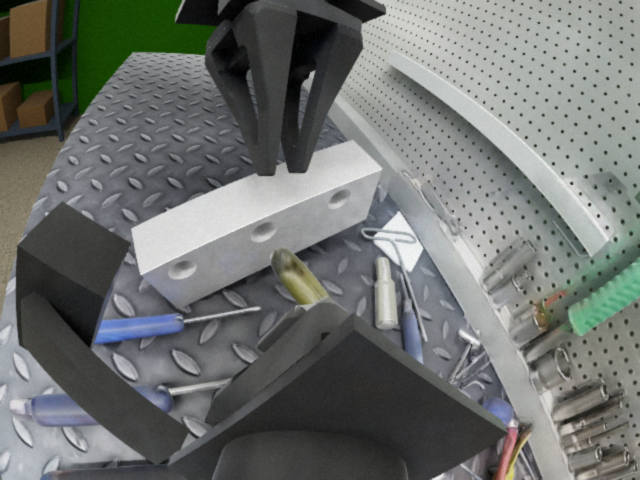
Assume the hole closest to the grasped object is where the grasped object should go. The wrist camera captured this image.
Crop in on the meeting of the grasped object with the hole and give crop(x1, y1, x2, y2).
crop(220, 200, 360, 340)
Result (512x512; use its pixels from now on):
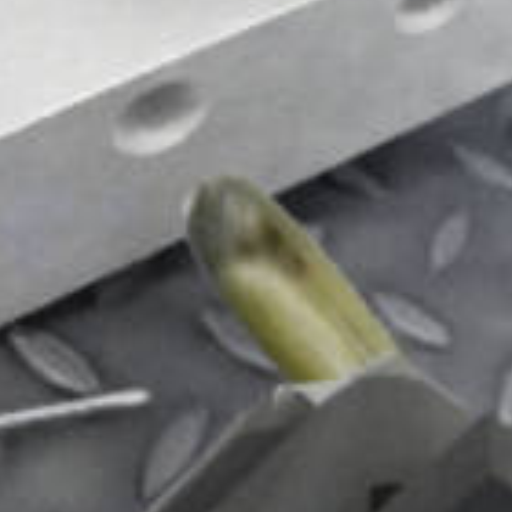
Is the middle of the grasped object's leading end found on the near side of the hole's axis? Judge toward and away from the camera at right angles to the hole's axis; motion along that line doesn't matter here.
no
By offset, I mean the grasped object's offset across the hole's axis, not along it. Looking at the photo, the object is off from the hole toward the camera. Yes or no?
No
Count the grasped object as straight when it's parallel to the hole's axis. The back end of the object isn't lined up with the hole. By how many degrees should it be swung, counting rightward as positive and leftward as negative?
-7°
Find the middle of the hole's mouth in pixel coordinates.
(162, 118)
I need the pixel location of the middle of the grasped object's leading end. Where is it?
(205, 193)
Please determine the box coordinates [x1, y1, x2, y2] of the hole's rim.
[112, 79, 211, 155]
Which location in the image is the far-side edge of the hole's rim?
(176, 142)
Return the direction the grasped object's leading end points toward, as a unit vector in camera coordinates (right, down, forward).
[-0.63, -0.69, 0.36]
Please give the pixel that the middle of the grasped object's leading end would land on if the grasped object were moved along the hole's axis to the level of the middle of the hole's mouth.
(169, 130)
